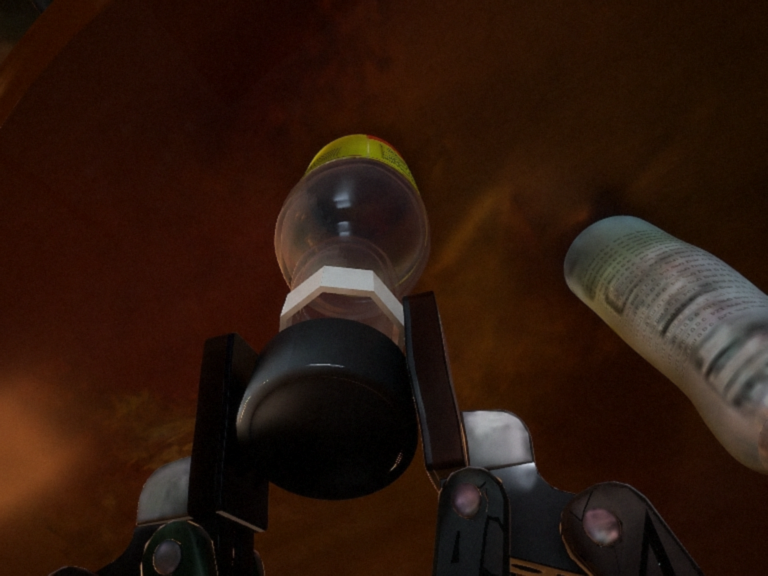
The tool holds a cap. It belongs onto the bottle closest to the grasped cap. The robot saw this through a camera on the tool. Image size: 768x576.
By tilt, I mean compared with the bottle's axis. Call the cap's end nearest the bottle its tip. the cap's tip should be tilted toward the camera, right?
no
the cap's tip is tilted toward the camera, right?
yes
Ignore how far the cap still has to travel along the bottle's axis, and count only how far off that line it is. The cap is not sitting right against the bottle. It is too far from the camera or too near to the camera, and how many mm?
Too far from the camera, by 7 mm.
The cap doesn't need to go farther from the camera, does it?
No, it doesn't.
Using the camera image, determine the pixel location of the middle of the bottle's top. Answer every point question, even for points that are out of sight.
[340, 346]
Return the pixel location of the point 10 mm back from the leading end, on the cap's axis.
[330, 413]
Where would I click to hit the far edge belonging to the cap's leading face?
[328, 442]
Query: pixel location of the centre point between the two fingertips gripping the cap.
[329, 332]
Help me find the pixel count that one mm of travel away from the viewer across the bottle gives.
4.0
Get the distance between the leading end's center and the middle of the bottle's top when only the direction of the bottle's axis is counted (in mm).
5
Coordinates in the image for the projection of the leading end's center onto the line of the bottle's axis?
[339, 356]
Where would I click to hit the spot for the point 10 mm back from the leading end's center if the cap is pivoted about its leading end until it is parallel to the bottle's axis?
[331, 408]
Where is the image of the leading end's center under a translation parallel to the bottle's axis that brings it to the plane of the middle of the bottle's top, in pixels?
[334, 372]
